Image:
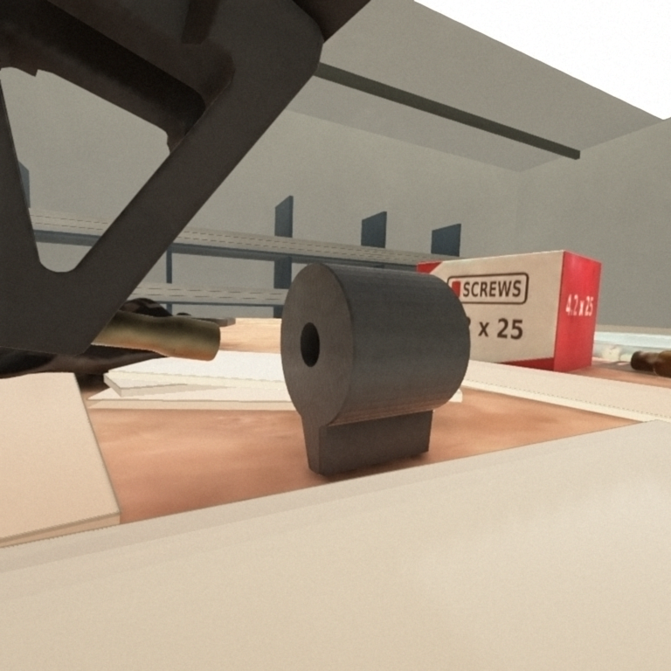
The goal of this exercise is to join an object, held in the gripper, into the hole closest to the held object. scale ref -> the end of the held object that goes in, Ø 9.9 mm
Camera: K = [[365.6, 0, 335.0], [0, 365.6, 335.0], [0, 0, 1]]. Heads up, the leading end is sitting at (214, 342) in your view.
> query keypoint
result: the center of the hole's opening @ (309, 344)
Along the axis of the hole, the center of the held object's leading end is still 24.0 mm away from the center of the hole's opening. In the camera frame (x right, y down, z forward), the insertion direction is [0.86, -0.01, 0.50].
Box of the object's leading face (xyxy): [206, 323, 222, 361]
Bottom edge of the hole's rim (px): (310, 367)
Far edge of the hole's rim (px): (300, 344)
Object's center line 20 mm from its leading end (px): (125, 329)
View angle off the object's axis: 70°
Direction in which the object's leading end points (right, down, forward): [0.77, 0.15, 0.62]
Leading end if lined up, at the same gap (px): (219, 347)
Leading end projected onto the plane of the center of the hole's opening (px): (300, 340)

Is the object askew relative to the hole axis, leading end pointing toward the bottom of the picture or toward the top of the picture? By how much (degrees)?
Down, 9°

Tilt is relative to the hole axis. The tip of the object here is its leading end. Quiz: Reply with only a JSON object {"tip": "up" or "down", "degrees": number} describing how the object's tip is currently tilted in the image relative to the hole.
{"tip": "down", "degrees": 9}

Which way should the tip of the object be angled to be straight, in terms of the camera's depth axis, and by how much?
Toward the camera, 9°

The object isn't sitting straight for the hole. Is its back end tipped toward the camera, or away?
Toward

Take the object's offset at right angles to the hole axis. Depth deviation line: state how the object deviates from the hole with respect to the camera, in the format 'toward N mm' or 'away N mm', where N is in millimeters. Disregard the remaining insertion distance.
away 6.0 mm
